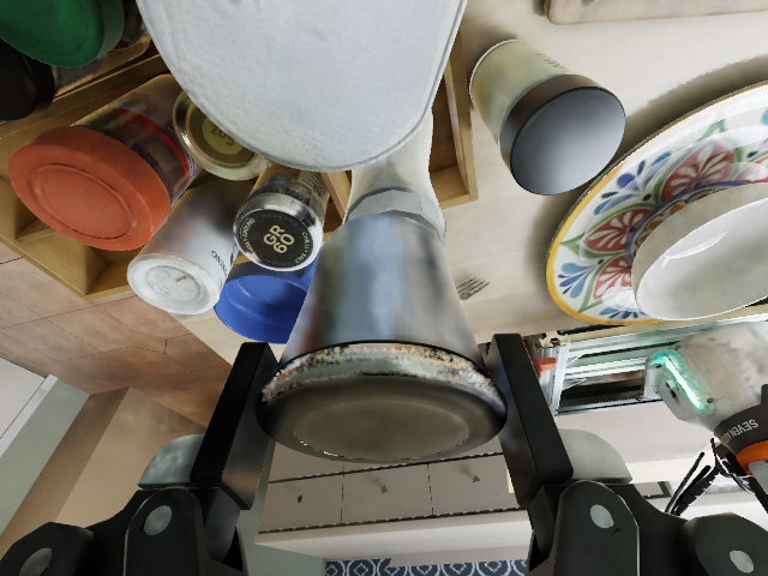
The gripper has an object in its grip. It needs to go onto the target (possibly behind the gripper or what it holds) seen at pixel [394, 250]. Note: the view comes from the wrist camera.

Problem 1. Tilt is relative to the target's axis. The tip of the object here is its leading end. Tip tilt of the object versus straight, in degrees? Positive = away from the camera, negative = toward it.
-2°
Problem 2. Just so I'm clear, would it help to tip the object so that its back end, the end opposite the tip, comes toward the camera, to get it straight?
Yes
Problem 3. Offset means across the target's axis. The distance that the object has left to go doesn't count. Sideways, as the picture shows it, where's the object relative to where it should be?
Too far left
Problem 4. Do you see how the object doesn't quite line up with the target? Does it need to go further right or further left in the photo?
It needs to go further right.
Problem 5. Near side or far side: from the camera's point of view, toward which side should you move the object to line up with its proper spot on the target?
Far side
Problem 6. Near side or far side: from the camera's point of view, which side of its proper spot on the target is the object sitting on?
Near side
